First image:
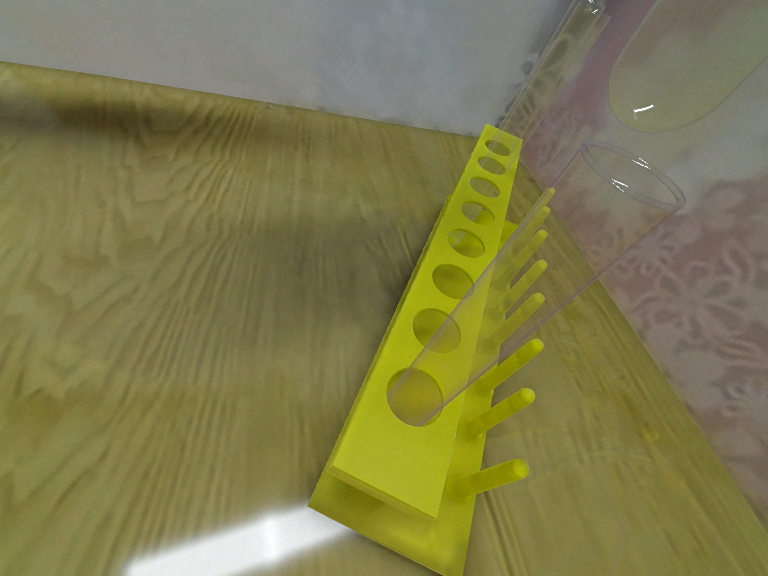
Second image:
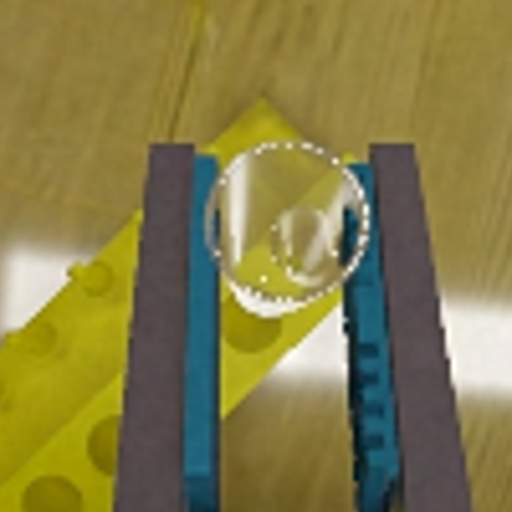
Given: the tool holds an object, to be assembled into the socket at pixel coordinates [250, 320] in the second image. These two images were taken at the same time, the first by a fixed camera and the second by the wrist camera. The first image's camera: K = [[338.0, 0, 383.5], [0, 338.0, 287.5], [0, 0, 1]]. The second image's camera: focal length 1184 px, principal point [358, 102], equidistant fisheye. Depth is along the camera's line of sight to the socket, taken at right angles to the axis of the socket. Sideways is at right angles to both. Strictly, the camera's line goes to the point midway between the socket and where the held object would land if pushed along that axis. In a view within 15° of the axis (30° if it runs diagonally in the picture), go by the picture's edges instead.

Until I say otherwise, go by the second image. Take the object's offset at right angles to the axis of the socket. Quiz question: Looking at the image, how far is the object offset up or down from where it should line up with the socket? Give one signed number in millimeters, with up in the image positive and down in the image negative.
+10.4 mm

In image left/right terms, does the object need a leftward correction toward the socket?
Yes

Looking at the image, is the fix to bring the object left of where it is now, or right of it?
The fix is to bring it left.
